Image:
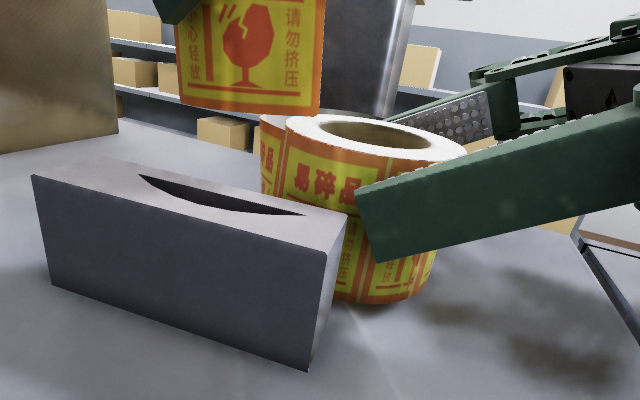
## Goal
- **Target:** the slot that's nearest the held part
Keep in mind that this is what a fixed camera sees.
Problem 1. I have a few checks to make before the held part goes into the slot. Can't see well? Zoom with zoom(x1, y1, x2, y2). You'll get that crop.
zoom(70, 0, 390, 320)
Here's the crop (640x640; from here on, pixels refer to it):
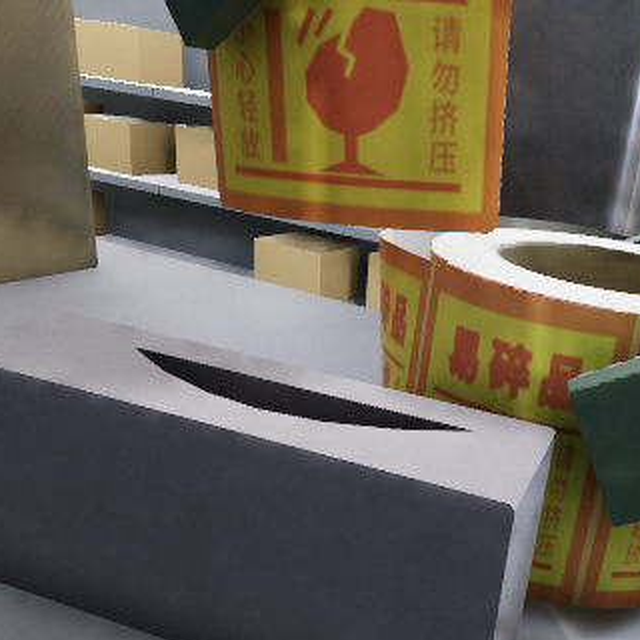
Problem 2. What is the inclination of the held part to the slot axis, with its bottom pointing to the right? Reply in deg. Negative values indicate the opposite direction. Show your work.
Bottom at (341, 221)
30 mm back along its center line: (336, 18)
If it were straight, that would be at (351, 19)
The difference has a component of 14.2 px to the left
At about 6.91 px/mm, that's 14.2 / 6.91 = 2.1 mm
Its tail end leans asin(2.1 / 30) = 4° that way, so its bottom points to the right
Answer: +4
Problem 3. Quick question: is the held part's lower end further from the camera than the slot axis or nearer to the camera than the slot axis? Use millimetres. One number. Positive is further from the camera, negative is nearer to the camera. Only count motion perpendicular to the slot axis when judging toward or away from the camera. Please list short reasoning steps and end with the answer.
Bottom at (341, 221), slot at (277, 397)
Gap along the axis ≈ 19.4 mm
Pushed straight in, it lands at (336, 332)
Its miss has a component of 66.2 px further from the camera
Scale that way ≈ 2.25 px/mm
Offset = 66.2 / 2.25 = 29.4 mm
Answer: +29.4
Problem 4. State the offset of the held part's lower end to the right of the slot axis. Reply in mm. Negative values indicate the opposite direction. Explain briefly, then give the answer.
Bottom at (341, 221), slot at (277, 397)
Gap along the axis ≈ 19.4 mm
Pushed straight in, it lands at (336, 332)
Its miss has a component of 55.3 px to the right
Scale that way ≈ 6.61 px/mm
Offset = 55.3 / 6.61 = 8.4 mm
Answer: +8.4
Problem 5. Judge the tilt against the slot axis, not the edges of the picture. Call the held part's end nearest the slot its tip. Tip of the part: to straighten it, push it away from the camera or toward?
Away
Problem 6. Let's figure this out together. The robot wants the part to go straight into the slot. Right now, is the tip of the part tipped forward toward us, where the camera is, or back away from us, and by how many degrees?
Forward toward us, 2 degrees.
